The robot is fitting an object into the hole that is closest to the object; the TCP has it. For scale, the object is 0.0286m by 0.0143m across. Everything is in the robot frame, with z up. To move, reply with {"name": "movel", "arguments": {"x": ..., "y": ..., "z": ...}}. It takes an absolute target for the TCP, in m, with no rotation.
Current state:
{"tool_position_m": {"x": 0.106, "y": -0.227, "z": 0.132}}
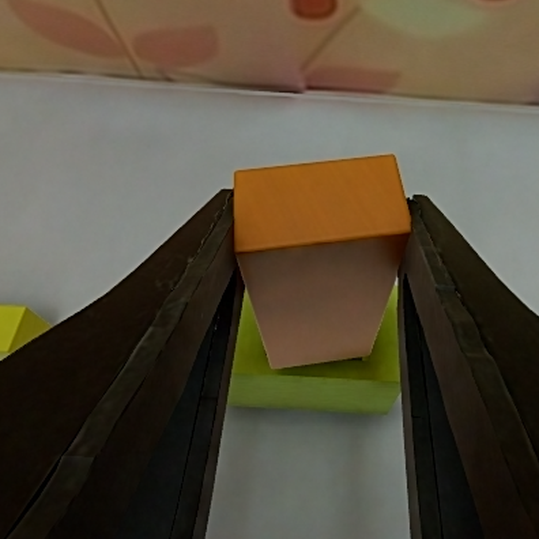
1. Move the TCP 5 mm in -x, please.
{"name": "movel", "arguments": {"x": 0.101, "y": -0.227, "z": 0.132}}
